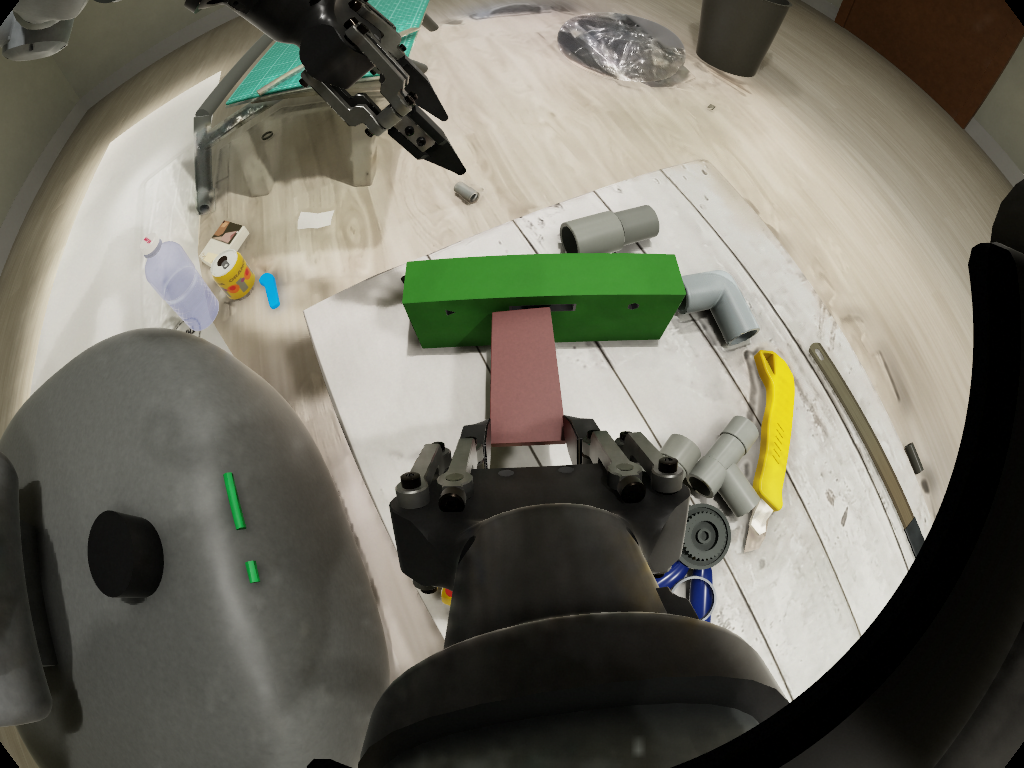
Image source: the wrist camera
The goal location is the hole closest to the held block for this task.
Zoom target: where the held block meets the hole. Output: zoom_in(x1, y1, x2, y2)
zoom_in(410, 260, 660, 510)
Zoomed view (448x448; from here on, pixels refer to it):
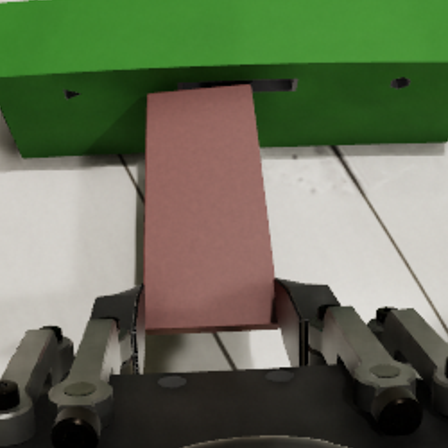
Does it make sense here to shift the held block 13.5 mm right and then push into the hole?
No. Twist the held block 5 degrees clockwise, as seen from its rear end. Then make that move, and slide it straight in.
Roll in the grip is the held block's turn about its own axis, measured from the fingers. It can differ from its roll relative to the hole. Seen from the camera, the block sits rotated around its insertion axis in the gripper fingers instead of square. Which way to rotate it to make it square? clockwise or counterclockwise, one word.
clockwise
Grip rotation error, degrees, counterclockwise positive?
+5°
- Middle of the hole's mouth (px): (237, 86)
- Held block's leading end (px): (199, 93)
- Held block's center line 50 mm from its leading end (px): (206, 225)
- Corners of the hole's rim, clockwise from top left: (182, 82), (293, 79), (291, 90), (183, 94)
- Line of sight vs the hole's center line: 58 degrees
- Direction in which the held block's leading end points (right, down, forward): [-0.03, -0.91, 0.40]
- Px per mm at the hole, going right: 2.9
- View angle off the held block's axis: 57 degrees
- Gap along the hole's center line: 1.8 mm
